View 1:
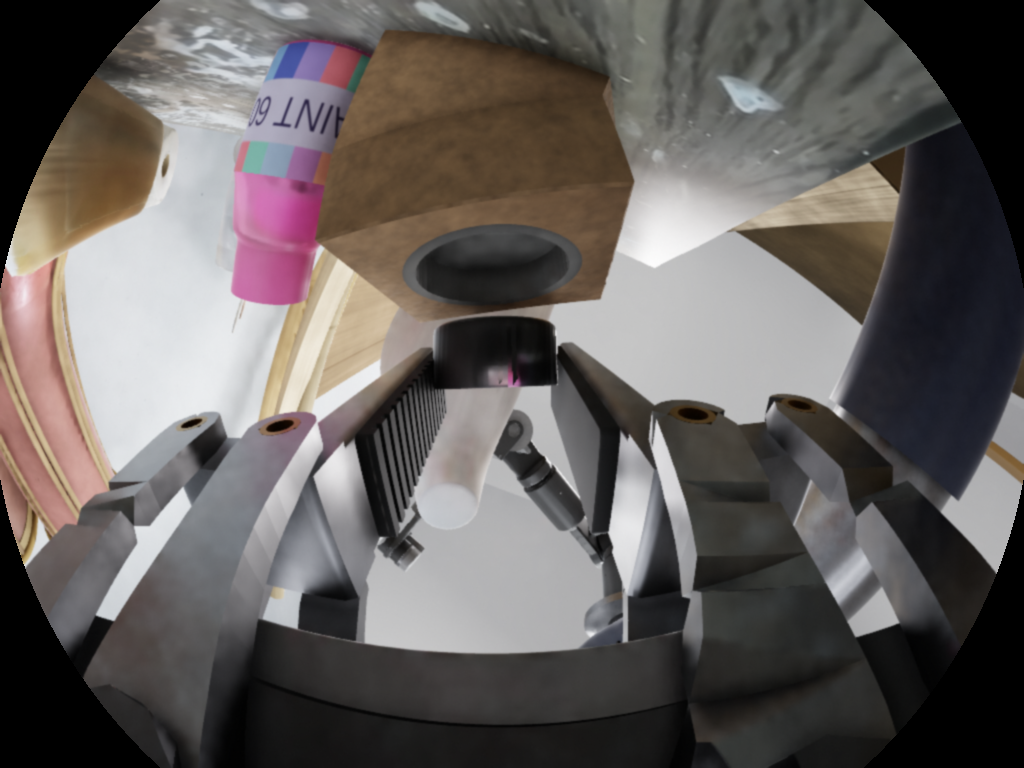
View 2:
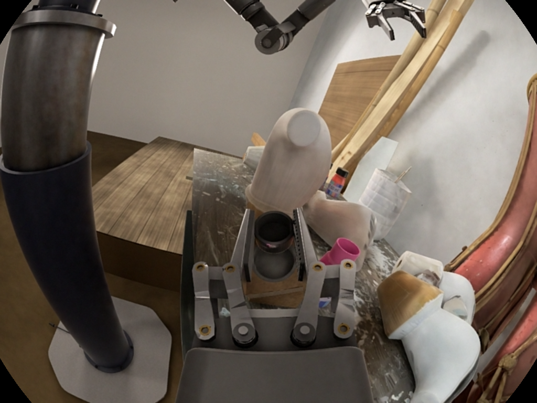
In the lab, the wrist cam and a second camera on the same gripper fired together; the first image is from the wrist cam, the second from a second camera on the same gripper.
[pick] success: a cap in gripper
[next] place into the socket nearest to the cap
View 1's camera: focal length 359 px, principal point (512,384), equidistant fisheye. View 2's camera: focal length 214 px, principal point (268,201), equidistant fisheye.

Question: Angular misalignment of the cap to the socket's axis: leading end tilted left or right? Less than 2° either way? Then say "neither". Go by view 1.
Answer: right
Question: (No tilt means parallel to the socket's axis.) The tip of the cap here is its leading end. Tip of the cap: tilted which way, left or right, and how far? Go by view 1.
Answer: 3° to the right
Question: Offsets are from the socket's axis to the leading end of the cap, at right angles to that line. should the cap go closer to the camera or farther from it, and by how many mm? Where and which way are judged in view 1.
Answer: closer to the camera, 18.7 mm
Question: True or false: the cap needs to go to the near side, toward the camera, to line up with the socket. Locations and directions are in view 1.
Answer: True
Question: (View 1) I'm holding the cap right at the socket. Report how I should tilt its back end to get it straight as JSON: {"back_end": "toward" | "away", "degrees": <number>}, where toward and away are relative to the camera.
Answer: {"back_end": "toward", "degrees": 8}
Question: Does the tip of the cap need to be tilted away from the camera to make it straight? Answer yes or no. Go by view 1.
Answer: yes
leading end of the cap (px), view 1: (494,326)
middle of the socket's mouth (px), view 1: (492,273)
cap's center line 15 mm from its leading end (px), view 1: (496,378)
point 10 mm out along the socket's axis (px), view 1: (495,311)
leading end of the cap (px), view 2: (274,237)
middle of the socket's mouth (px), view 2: (274,259)
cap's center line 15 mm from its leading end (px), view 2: (274,228)
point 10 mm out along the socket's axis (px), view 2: (273,255)
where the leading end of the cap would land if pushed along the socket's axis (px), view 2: (274,240)
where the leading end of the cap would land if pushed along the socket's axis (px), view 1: (492,301)
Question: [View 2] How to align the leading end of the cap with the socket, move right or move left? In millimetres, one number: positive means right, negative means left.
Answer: -4.3
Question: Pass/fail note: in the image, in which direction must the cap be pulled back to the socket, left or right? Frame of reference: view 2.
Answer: Left
